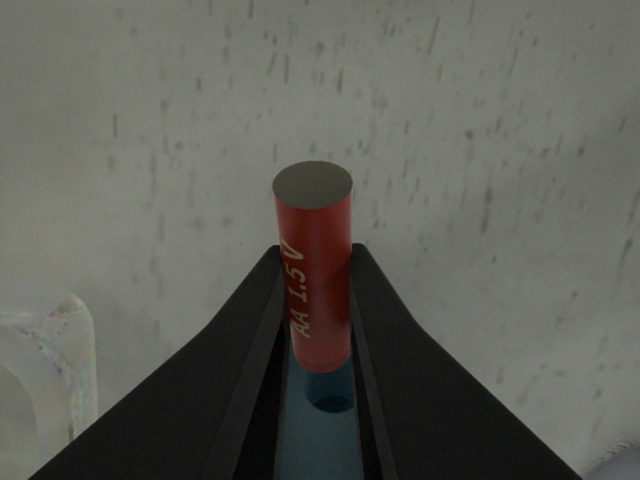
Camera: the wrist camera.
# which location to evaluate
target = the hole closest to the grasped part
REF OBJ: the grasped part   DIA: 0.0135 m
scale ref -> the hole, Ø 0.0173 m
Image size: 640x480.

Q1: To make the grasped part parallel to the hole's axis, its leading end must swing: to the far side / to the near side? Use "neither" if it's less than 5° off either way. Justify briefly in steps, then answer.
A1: Leading end at (322, 350)
30 mm back along its center line: (317, 263)
If it were straight, that would be at (318, 265)
The difference has a component of 2.6 px to the far side
At about 3.79 px/mm, that's 2.6 / 3.79 = 0.7 mm
Its back end leans asin(0.7 / 30) = 1° that way, so its leading end points to the near side
Final answer: neither
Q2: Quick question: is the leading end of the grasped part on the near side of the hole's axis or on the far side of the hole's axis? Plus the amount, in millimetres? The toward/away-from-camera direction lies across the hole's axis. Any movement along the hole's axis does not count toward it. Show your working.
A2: Leading end at (322, 350), hole at (334, 382)
Gap along the axis ≈ 22.8 mm
Pushed straight in, it lands at (324, 397)
Its miss has a component of 14.0 px to the near side
Scale that way ≈ 3.37 px/mm
Offset = 14.0 / 3.37 = 4.2 mm
Final answer: 4.2 mm to the near side
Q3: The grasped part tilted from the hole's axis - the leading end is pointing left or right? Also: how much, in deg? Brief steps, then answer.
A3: Leading end at (322, 350)
30 mm back along its center line: (317, 263)
If it were straight, that would be at (318, 265)
The difference has a component of 1.1 px left
At about 5.13 px/mm, that's 1.1 / 5.13 = 0.2 mm
Its back end leans asin(0.2 / 30) = 0° that way
Final answer: 0°
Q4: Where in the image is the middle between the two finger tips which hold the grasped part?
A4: (318, 266)
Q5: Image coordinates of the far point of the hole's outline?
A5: (332, 355)
